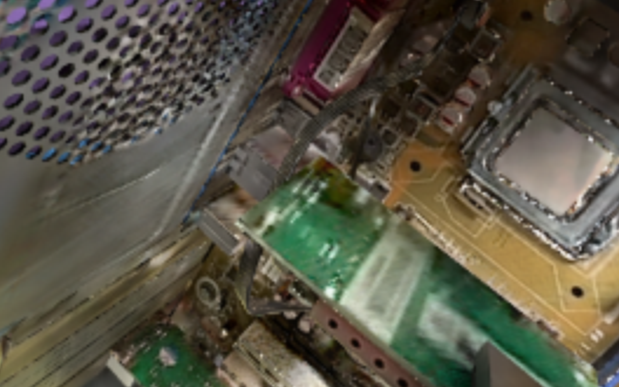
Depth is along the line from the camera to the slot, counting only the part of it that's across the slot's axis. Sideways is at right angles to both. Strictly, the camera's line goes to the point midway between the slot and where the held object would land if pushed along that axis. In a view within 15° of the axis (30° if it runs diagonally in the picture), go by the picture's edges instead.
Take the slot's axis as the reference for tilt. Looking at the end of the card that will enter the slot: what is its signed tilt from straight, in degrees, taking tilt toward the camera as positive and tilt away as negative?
1.7°

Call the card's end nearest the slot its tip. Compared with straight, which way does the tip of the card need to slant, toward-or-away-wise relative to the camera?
Away from the camera

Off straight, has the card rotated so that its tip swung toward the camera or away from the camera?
Toward the camera

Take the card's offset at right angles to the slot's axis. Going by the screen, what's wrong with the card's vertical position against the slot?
It's high

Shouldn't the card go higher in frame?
No
